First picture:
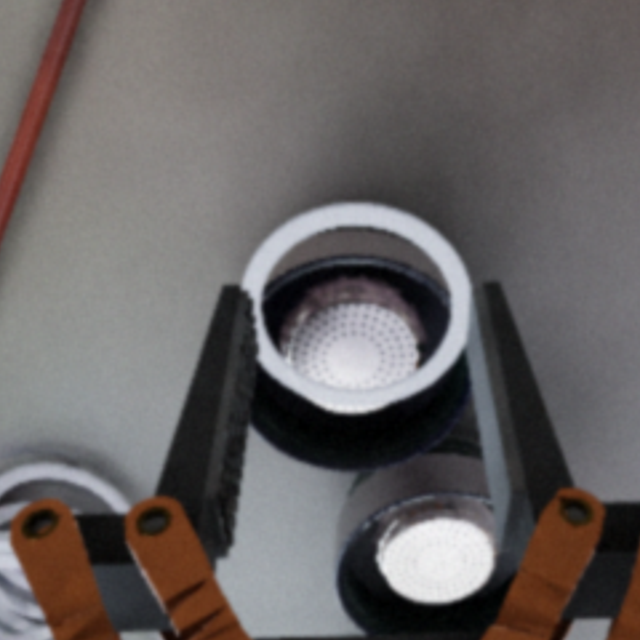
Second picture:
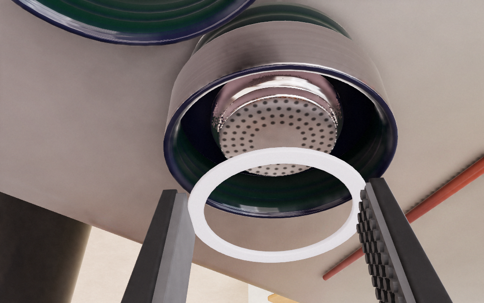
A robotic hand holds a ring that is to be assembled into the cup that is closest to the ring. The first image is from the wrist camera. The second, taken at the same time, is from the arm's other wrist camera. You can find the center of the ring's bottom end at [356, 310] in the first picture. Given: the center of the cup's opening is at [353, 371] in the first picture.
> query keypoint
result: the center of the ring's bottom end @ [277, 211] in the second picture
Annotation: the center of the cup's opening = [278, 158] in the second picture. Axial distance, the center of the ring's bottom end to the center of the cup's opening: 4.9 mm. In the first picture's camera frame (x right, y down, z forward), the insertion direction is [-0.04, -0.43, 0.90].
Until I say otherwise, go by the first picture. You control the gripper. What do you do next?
Tilt the ring's rear end 5° to the near side, pivoting on its leading end. Move the ring 20.9 mm to the far side. Then push it straight in.
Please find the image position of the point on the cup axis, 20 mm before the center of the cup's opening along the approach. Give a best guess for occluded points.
[354, 412]
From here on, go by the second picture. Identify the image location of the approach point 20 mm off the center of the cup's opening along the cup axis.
[283, 216]
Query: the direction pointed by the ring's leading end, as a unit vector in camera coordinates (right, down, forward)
[-0.02, -0.70, 0.71]
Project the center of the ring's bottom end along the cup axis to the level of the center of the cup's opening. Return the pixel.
[276, 198]
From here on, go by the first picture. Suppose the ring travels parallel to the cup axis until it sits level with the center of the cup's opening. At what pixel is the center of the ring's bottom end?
[356, 301]
